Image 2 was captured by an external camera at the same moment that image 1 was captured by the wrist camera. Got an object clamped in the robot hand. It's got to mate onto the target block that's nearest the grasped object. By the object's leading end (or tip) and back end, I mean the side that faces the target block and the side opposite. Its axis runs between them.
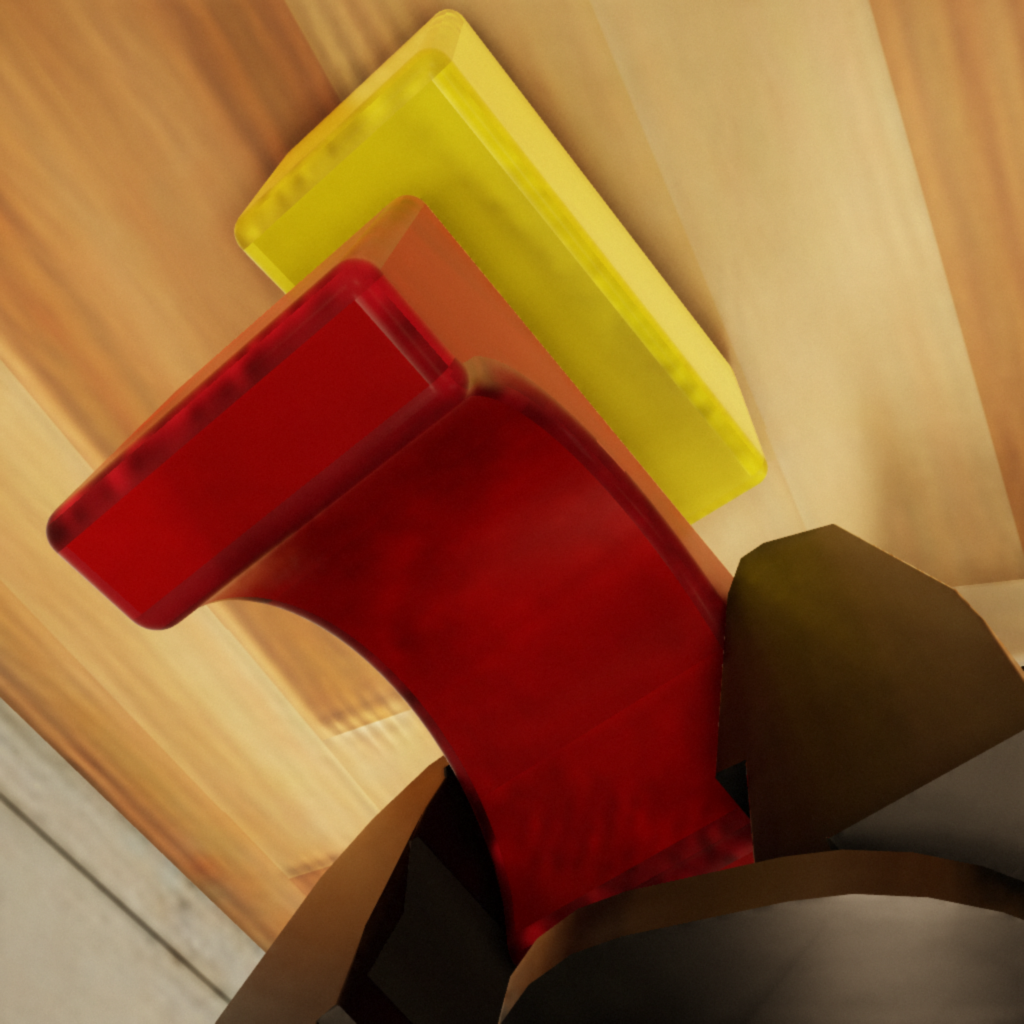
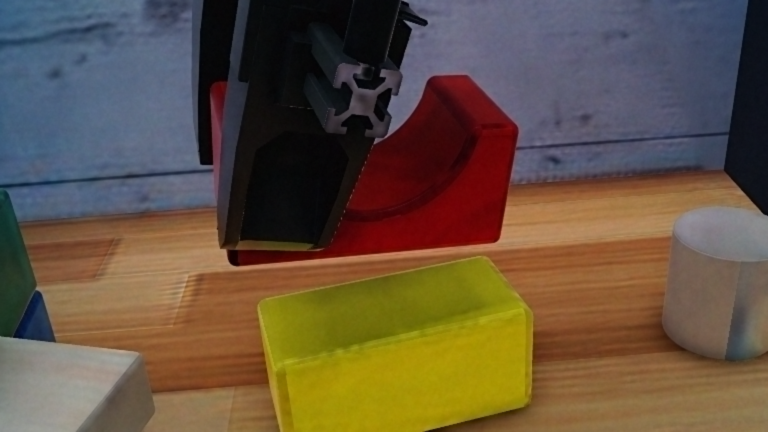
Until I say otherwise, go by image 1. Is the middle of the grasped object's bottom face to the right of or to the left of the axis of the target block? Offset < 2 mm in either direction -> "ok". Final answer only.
ok
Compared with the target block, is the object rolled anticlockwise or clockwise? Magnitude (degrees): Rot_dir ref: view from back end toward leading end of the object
0 deg
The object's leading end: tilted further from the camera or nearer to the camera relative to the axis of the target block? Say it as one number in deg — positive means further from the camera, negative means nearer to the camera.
9
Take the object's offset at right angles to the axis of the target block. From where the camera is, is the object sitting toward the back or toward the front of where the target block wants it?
back
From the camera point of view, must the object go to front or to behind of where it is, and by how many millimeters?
To front, 8.0 mm
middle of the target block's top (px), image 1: (516, 366)
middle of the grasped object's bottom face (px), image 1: (503, 533)
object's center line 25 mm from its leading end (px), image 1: (488, 683)
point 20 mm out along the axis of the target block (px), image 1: (510, 462)
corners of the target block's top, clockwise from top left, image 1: (222, 236), (430, 45), (774, 481), (578, 599)
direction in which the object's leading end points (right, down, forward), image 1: [0.04, -0.42, 0.90]
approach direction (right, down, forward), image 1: [0.03, -0.56, 0.83]
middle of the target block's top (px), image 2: (391, 303)
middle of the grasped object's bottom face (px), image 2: (354, 221)
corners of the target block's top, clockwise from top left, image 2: (255, 297), (487, 251), (535, 310), (273, 367)
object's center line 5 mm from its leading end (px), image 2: (356, 202)
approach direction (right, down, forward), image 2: [0.06, 0.89, 0.46]
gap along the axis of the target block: 20.1 mm
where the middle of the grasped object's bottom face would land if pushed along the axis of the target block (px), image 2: (361, 296)
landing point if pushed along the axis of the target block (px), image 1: (510, 431)
